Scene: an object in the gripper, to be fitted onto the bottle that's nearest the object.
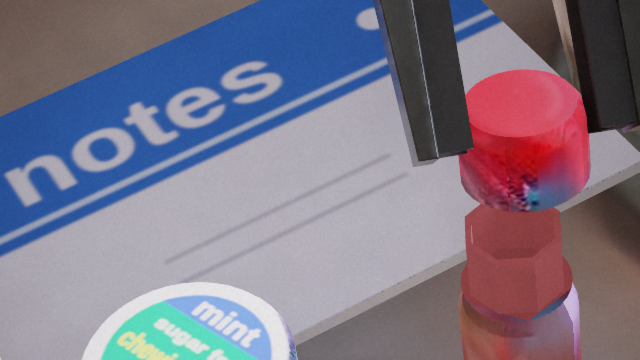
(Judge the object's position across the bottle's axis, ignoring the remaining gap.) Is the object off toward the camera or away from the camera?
toward the camera
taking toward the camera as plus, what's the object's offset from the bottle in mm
+3.4 mm
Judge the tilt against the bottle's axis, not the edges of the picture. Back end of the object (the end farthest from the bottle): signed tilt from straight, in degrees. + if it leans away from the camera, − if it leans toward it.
7°
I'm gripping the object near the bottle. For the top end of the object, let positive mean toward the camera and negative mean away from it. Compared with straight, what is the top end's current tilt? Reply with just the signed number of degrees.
-7
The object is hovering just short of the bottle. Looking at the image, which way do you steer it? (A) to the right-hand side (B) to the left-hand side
B
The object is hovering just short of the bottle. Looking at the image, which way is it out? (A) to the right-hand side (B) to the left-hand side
A
